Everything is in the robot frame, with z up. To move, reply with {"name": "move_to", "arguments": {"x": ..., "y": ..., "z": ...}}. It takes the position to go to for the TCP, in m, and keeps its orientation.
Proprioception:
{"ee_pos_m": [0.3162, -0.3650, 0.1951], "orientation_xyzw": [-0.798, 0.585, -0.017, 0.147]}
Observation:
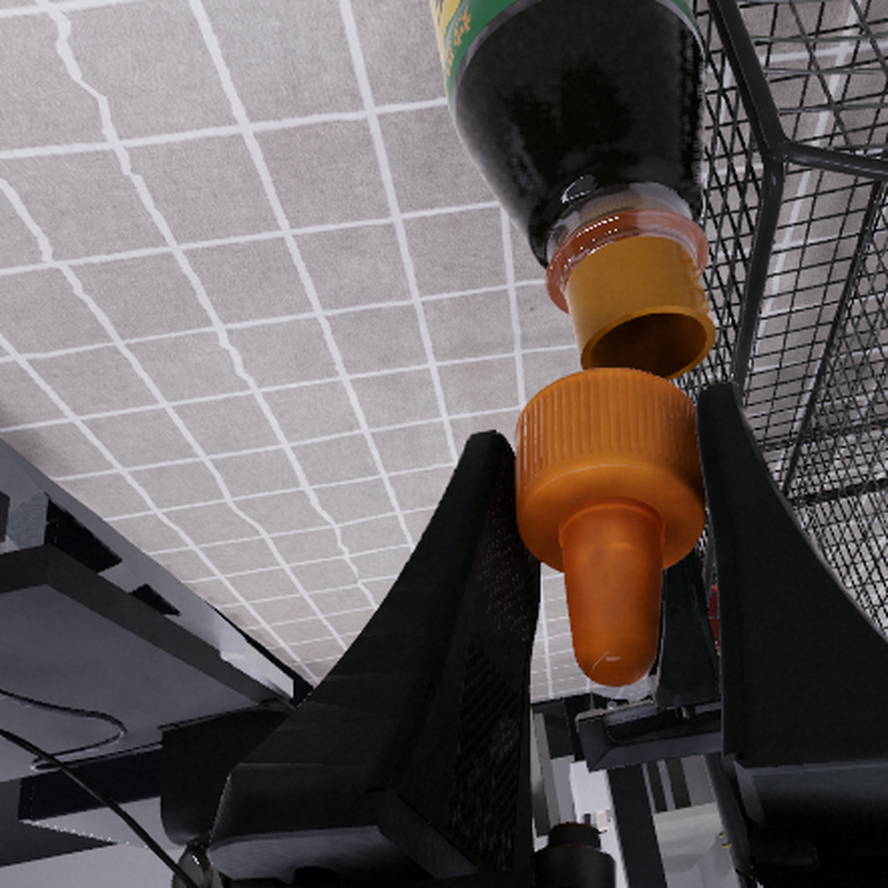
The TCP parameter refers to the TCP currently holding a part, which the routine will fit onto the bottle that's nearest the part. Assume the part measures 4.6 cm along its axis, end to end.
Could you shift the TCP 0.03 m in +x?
{"name": "move_to", "arguments": {"x": 0.3462, "y": -0.3650, "z": 0.1951}}
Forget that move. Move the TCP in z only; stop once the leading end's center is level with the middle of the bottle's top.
{"name": "move_to", "arguments": {"x": 0.3162, "y": -0.3650, "z": 0.1776}}
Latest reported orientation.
[-0.798, 0.585, -0.017, 0.147]
